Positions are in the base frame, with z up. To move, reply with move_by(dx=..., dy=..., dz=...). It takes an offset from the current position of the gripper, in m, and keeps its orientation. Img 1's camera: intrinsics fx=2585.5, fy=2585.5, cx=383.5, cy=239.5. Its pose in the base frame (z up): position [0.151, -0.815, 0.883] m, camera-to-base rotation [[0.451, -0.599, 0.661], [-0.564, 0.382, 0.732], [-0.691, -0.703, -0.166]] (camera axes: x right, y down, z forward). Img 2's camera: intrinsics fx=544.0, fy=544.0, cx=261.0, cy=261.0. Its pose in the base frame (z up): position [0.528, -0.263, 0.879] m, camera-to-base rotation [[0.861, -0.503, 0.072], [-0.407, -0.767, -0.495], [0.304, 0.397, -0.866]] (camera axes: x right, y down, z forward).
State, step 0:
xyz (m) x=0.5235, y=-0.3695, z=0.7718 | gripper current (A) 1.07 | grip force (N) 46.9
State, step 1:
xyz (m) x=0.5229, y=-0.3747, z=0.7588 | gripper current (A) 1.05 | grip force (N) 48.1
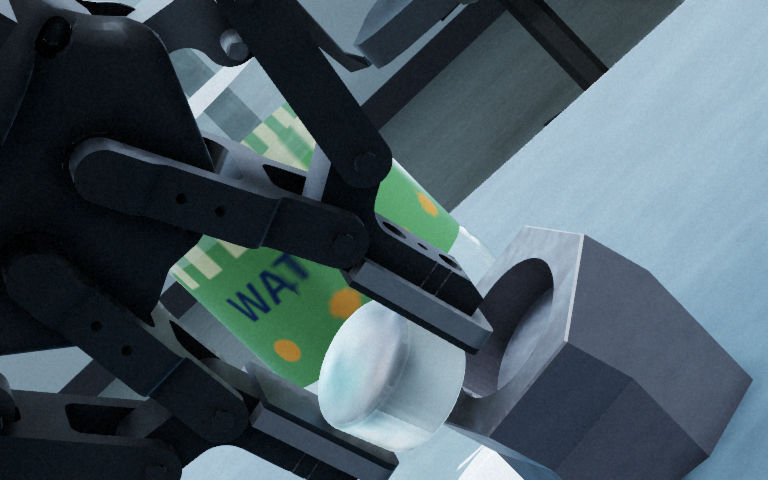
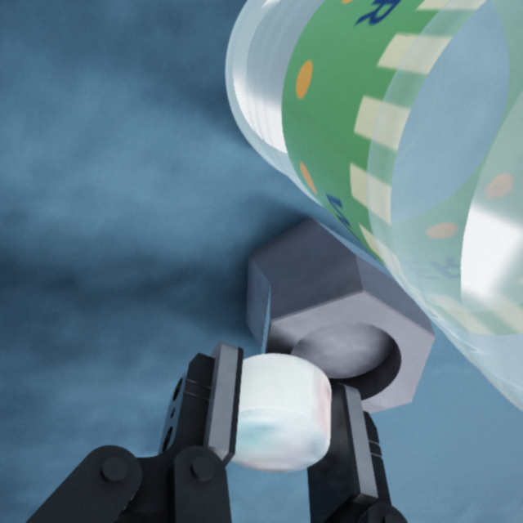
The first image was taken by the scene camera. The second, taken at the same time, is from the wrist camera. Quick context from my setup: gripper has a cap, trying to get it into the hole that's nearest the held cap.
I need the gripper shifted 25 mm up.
move_by(dx=0.0000, dy=0.0000, dz=0.0250)
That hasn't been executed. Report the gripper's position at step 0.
x=0.5235, y=-0.3695, z=0.7718
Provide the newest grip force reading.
48.1 N
